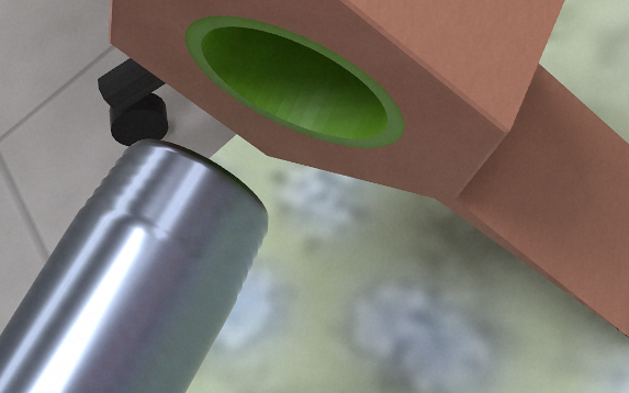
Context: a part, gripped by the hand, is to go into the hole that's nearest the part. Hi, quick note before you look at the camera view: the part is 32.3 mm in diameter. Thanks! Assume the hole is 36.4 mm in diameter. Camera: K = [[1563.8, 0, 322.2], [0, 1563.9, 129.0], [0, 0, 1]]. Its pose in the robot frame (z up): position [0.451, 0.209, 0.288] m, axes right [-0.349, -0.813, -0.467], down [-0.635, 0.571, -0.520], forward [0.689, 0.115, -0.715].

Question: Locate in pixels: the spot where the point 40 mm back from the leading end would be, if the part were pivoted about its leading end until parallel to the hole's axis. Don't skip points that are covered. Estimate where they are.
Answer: (101, 384)
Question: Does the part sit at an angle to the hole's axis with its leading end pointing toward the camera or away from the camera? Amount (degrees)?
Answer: away, 2.5 deg
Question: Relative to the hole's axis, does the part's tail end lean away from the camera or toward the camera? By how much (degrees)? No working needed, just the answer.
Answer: toward, 2.5 deg
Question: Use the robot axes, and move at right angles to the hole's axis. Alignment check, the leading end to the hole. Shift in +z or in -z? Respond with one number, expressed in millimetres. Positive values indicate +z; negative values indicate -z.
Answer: 4.4
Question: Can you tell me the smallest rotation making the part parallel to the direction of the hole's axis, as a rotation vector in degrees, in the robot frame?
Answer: [-4, -3, 1]
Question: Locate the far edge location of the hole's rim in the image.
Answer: (276, 116)
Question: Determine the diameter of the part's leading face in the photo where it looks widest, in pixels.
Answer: 162 px
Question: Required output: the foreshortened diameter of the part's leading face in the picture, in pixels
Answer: 54 px
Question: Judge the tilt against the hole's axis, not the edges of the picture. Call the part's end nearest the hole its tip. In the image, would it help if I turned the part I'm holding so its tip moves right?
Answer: No
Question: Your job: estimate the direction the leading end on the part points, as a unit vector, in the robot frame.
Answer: [0.62, -0.78, -0.08]
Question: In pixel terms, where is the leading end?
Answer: (200, 185)
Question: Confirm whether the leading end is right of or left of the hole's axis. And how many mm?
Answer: left, 7.1 mm
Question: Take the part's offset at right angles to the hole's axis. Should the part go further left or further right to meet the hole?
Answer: right
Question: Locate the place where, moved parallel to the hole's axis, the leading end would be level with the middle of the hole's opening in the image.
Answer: (247, 90)
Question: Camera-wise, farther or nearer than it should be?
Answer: Farther
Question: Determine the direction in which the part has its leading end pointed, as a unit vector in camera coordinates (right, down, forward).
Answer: [0.45, -0.80, 0.40]
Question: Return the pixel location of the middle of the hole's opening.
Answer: (293, 84)
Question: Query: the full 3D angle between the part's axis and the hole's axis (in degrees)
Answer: 4.8 deg
